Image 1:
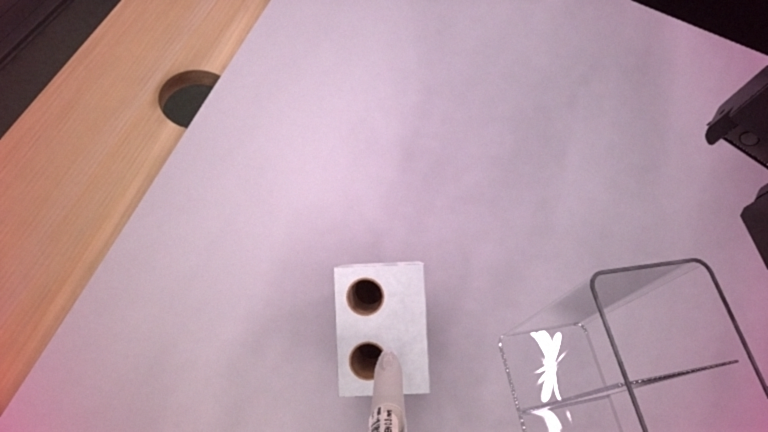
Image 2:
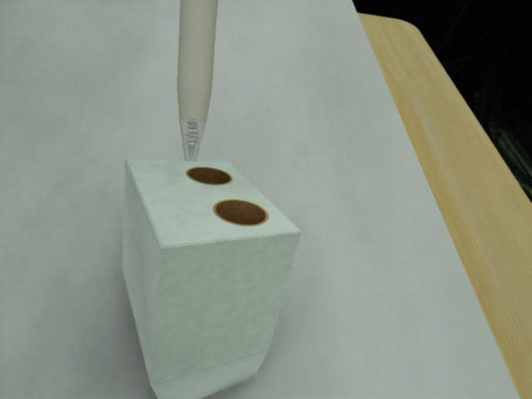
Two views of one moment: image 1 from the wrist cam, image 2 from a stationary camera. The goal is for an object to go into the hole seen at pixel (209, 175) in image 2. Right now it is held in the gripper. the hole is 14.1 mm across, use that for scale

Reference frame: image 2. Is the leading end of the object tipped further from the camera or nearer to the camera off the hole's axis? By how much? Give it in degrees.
Nearer, 9.4°
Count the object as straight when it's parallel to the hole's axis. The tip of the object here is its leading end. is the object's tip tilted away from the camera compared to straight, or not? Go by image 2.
no
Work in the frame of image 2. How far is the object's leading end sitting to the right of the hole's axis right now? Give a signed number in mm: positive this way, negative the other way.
-6
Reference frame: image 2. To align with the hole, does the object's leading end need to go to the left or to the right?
Right
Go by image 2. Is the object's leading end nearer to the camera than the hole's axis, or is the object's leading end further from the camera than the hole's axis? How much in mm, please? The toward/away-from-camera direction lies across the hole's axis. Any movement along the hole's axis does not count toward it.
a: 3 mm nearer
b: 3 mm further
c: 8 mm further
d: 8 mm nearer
d
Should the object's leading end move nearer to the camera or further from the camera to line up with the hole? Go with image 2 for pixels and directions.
Further
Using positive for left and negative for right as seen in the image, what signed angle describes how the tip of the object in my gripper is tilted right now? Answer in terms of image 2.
-3.5°
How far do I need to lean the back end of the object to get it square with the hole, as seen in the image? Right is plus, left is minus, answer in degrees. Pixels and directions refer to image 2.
3.5°
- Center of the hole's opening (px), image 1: (368, 360)
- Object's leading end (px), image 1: (388, 350)
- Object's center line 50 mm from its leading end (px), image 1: (388, 410)
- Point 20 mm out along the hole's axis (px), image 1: (365, 372)
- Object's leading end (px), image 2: (190, 161)
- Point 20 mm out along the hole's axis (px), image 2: (217, 116)
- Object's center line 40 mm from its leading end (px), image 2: (198, 17)
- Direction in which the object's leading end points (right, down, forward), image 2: [-0.11, 0.96, 0.27]
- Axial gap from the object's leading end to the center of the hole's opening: 7 mm
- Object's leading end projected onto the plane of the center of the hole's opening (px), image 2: (188, 182)
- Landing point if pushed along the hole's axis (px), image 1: (389, 347)
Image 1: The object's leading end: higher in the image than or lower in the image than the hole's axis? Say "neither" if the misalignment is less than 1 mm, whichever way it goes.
Higher
